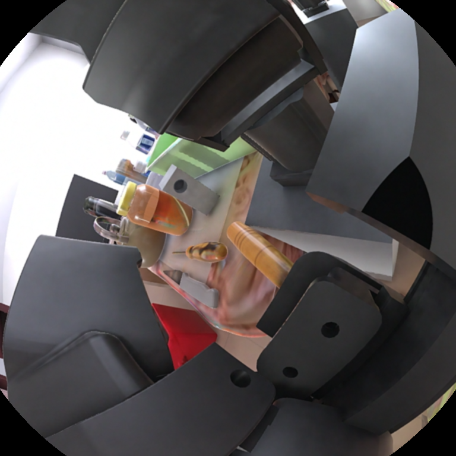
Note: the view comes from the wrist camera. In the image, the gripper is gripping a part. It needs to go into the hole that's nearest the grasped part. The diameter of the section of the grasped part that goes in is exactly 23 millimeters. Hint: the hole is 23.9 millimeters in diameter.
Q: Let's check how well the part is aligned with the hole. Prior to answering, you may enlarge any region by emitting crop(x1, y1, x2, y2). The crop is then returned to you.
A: crop(140, 130, 320, 310)
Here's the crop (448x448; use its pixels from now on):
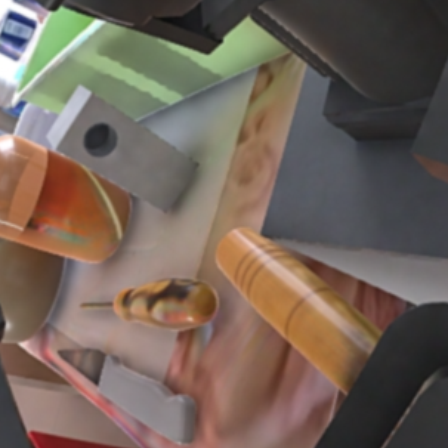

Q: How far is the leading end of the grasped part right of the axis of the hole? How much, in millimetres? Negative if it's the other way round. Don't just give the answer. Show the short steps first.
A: Leading end at (238, 250), hole at (100, 140)
Gap along the axis ≈ 161.4 mm
Pushed straight in, it lands at (119, 146)
Its miss has a component of 17.9 px right
Scale that way ≈ 1.42 px/mm
Offset = 17.9 / 1.42 = 12.6 mm
=> +12.6

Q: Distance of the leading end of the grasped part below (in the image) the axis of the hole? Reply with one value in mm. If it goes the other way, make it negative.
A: +6.5

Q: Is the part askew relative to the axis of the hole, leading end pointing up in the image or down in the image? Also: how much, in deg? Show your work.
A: Leading end at (238, 250)
50 mm back along its center line: (311, 315)
If it were straight, that would be at (313, 316)
The difference has a component of 2.3 px up in the image
At about 2.38 px/mm, that's 2.3 / 2.38 = 1.0 mm
Its back end leans asin(1.0 / 50) = 1° that way, so its leading end points down in the image
=> 1° down

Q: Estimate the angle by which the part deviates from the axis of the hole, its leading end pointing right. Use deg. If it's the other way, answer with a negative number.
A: +1

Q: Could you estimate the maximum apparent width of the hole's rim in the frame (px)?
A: 36

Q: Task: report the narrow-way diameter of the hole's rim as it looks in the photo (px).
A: 33

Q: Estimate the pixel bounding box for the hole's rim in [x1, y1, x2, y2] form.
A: [83, 123, 117, 157]

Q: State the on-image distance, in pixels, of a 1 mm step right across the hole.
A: 1.4

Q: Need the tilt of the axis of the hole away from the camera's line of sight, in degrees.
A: 21
